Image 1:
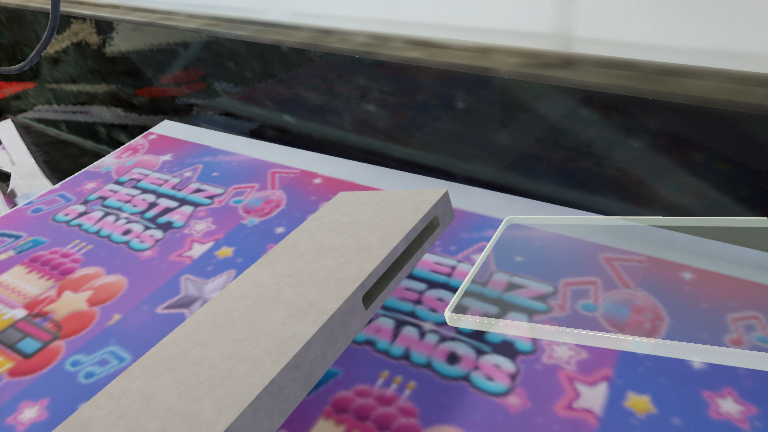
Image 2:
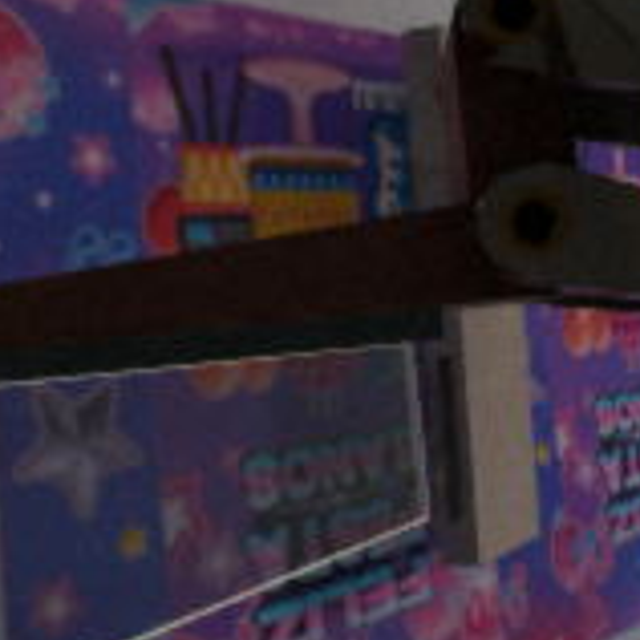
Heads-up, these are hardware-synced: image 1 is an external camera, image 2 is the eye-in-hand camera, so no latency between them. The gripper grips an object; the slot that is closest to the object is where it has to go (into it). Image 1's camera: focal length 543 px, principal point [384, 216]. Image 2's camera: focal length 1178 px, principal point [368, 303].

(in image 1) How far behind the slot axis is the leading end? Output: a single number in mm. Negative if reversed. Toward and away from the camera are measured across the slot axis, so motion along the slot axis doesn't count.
-5.1

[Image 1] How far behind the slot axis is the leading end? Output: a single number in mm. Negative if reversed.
-5.1

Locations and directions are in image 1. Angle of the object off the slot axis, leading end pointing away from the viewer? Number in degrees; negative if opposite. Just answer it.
-1

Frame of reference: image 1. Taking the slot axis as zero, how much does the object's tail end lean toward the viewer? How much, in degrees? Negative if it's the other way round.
-1

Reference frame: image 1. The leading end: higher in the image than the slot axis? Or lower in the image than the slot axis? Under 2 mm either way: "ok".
ok

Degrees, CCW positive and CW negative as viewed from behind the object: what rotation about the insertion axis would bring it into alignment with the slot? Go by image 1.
-2°
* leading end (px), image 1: [477, 264]
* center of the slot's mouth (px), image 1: [404, 258]
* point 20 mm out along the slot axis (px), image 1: [480, 262]
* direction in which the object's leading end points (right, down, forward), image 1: [-0.81, -0.01, 0.59]
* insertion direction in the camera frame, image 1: [-0.80, 0.00, 0.60]
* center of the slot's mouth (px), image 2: [450, 440]
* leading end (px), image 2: [416, 429]
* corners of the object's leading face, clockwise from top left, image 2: [401, 340], [413, 339], [432, 518], [420, 519]
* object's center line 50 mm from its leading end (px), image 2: [279, 464]
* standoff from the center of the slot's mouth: 21.9 mm
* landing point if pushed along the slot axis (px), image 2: [460, 419]
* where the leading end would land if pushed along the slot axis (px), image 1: [391, 258]

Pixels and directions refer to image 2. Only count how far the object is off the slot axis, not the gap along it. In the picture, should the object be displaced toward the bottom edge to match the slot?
Yes

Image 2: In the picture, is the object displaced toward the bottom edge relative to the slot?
No

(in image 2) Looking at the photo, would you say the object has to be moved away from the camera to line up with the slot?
Yes

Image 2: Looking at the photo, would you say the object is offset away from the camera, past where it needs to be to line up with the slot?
No
